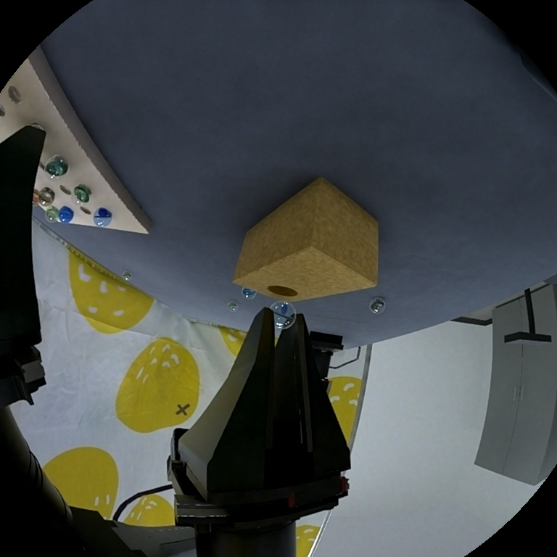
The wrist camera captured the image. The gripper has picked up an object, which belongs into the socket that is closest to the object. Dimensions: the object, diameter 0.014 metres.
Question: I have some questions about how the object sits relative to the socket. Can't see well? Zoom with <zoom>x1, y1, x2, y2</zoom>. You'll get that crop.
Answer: <zoom>250, 250, 350, 350</zoom>
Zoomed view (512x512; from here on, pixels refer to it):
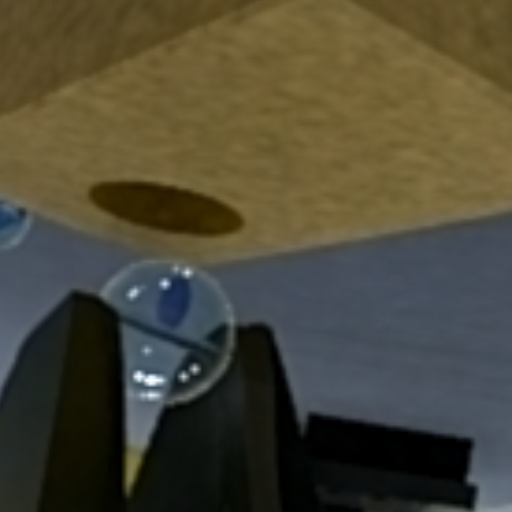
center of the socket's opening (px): [165, 209]
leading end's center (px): [188, 264]
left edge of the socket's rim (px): [86, 193]
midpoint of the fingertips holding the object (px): [119, 363]
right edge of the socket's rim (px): [244, 225]
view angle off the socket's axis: 73 degrees
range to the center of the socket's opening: 11.4 cm
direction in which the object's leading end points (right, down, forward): [0.36, -0.93, 0.07]
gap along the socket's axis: 4 mm
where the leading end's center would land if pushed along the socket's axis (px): [196, 223]
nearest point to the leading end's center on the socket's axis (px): [156, 251]
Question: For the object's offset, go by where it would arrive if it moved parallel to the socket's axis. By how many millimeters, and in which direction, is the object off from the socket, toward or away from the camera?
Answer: 2 mm away from the camera
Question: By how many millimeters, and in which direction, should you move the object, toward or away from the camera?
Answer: 2 mm toward the camera
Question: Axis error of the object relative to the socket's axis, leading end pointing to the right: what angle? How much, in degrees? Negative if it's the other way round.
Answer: 10
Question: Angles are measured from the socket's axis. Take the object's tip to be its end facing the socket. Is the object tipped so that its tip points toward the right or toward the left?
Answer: Its tip points toward the right.
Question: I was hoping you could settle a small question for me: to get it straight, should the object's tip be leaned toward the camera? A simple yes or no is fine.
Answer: No
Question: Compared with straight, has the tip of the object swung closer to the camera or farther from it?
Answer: closer
